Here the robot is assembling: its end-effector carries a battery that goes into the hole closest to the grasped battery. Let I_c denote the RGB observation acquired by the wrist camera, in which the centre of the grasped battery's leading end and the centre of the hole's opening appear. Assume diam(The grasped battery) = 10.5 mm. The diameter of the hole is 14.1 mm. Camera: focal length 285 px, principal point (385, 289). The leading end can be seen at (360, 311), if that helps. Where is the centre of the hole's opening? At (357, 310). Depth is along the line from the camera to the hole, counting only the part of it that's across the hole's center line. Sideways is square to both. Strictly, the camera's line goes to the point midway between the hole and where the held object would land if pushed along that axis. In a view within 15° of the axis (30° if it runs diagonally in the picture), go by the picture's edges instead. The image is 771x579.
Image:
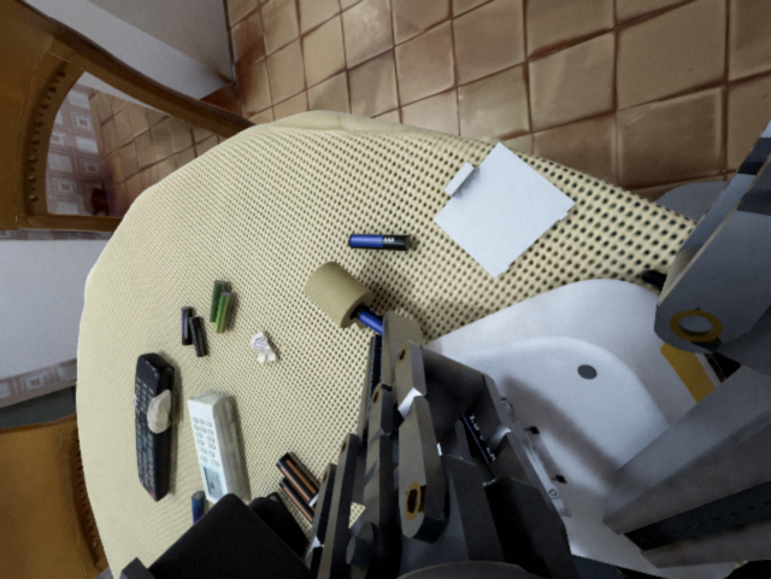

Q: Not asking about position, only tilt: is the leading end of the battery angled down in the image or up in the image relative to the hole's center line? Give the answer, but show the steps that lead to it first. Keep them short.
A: Leading end at (360, 311)
10 mm back along its center line: (373, 320)
If it were straight, that would be at (372, 321)
The difference has a component of 2.2 px up in the image
At about 1.65 px/mm, that's 2.2 / 1.65 = 1.3 mm
Its rear end leans asin(1.3 / 10) = 7° that way, so its leading end points down in the image
Answer: Down
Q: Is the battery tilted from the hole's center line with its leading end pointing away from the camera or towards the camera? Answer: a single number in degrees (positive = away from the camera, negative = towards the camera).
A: -4
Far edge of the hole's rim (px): (360, 312)
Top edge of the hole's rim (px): (365, 301)
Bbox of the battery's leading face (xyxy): [355, 304, 365, 318]
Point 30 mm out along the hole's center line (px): (394, 342)
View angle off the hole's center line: 72°
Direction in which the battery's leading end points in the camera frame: [-0.83, -0.52, 0.20]
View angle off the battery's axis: 76°
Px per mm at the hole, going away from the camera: 0.5
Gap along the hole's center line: 1.6 mm
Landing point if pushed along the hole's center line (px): (358, 309)
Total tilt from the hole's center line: 9°
